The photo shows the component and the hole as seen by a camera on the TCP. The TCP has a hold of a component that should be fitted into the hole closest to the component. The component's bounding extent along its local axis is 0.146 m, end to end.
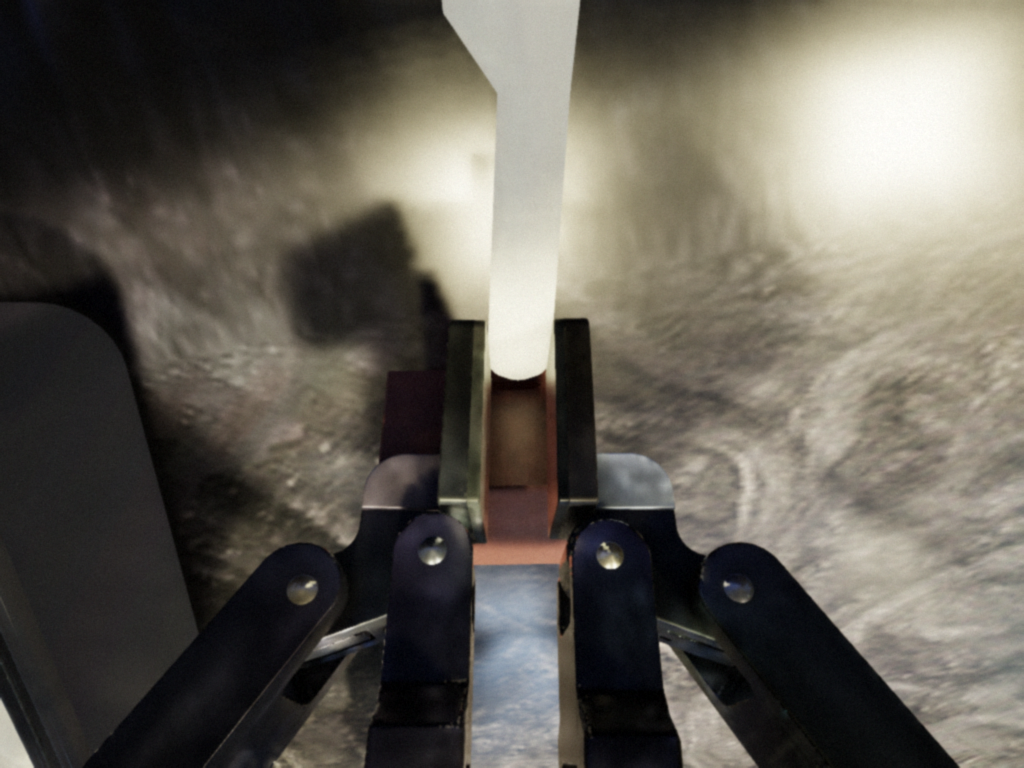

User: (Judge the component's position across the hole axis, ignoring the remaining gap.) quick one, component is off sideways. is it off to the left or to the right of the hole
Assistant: to the right

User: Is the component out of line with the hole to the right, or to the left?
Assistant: right

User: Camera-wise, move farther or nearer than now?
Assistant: Farther
